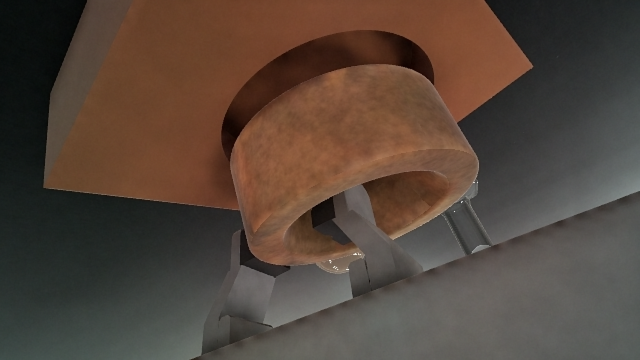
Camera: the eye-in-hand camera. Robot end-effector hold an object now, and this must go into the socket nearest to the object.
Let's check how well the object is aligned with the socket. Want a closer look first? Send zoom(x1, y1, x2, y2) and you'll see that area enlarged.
zoom(170, 0, 530, 360)
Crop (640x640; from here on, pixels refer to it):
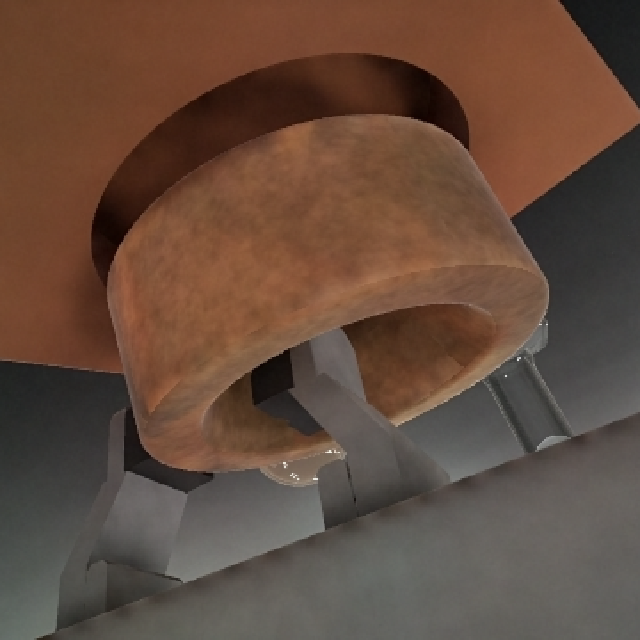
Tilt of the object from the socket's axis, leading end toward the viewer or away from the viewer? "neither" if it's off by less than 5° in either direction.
neither
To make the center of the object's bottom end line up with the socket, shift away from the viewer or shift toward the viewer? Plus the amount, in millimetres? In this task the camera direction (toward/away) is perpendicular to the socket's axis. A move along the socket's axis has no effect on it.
4.3 mm toward
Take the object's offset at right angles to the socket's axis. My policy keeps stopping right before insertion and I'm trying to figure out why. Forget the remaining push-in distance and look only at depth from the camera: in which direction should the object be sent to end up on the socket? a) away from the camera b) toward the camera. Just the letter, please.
b
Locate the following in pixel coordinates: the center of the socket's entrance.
[287, 223]
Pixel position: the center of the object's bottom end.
[295, 257]
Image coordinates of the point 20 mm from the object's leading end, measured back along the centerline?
[328, 339]
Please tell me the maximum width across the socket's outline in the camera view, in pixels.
401
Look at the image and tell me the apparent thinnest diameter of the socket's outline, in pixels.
243
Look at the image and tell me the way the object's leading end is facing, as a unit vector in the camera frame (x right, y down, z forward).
[-0.30, -0.84, 0.45]
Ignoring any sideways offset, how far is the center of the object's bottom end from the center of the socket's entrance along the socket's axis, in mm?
5.6 mm
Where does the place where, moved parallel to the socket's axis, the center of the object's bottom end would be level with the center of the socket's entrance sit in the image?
[286, 236]
